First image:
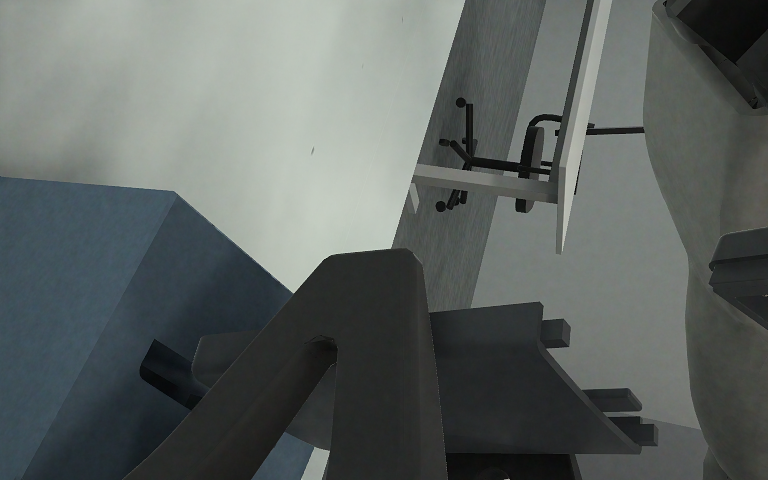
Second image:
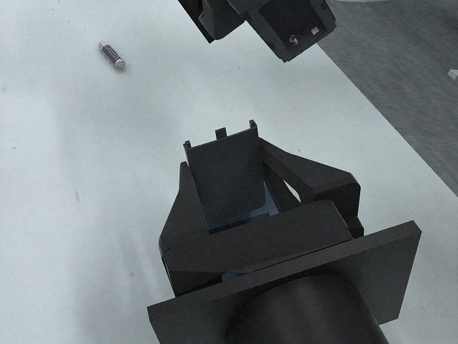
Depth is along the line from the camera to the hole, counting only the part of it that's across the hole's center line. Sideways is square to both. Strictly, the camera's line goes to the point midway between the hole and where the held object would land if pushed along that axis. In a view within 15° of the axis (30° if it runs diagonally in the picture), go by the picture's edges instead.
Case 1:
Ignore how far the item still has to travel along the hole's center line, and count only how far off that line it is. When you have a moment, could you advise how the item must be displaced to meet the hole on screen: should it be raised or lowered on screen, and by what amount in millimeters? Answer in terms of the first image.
Lowered, 2.1 mm
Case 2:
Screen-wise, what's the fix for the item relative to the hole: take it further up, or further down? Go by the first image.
Take it further down on the screen.
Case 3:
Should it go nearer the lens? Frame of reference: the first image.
No
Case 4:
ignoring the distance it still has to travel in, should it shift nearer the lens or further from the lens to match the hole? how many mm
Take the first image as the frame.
further from the lens, 2.2 mm
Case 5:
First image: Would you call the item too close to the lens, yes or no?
Yes
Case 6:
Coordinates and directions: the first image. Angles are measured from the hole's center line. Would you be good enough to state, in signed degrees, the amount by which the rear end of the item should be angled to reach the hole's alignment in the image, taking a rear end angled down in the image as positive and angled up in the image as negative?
+13°
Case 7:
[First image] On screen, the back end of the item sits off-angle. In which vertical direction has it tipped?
Up
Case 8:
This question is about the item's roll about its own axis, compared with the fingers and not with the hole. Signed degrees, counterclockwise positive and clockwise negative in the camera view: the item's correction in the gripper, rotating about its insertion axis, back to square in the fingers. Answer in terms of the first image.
-2°
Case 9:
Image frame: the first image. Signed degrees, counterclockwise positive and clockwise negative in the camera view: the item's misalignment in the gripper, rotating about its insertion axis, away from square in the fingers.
2°
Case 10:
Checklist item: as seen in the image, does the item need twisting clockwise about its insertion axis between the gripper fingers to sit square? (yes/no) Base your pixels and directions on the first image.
Yes
